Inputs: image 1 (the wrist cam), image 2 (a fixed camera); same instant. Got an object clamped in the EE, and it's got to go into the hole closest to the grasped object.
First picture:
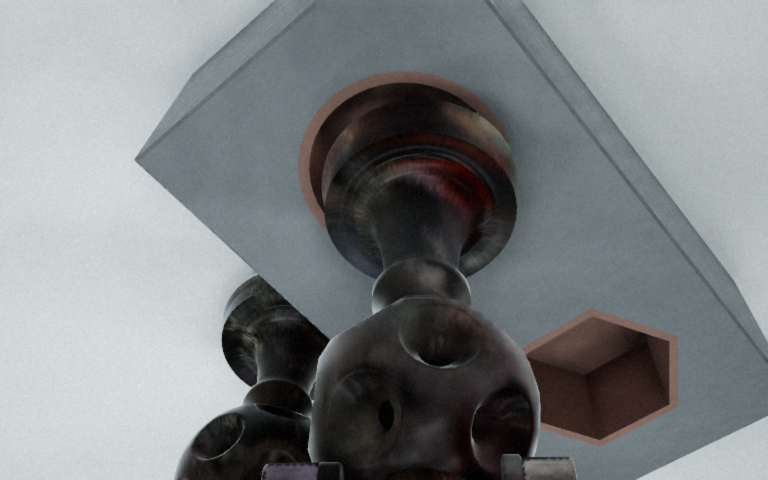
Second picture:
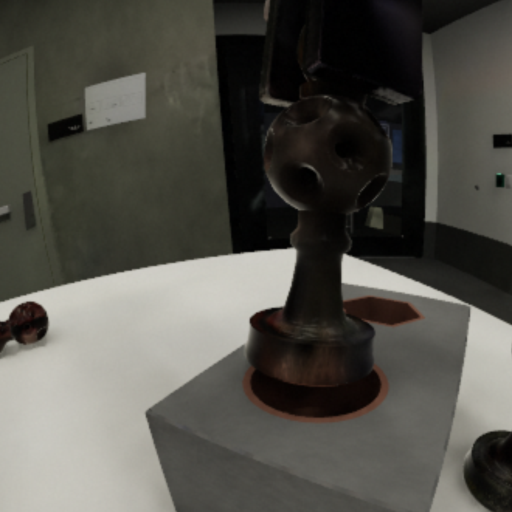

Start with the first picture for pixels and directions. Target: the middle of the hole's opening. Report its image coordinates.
[404, 173]

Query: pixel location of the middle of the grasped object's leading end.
[419, 182]

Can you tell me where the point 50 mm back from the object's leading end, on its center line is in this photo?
[427, 440]

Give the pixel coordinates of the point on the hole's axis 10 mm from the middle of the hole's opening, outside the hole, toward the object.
[402, 203]

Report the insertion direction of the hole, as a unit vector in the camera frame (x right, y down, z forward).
[0.05, -0.53, 0.85]

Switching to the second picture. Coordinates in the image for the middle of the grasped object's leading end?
[309, 358]

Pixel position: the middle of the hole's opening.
[315, 378]

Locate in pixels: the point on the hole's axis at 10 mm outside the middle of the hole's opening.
[316, 339]

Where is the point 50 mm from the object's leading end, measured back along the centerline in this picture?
[326, 138]

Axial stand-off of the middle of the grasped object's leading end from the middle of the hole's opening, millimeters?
4.2 mm

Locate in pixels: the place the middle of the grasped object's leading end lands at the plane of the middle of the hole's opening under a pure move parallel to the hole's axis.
[308, 374]

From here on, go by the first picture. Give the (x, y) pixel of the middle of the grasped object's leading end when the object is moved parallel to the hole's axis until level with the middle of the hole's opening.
[419, 169]

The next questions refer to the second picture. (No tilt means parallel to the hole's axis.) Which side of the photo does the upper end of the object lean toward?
The right.

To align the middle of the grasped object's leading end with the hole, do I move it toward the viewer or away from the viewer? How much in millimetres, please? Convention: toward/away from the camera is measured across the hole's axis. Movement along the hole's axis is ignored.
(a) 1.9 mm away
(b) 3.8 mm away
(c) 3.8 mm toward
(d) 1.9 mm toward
d

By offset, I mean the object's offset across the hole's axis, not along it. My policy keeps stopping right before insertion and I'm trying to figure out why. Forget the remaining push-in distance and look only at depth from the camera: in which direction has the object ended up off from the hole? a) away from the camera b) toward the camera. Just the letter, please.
a

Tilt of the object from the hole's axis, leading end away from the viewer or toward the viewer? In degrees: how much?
toward, 4 degrees

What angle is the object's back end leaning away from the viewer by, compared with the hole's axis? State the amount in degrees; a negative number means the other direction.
4

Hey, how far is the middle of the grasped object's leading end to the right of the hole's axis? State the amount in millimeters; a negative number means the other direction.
-1.7

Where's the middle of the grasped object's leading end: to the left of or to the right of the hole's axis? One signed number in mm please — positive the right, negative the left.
-1.7
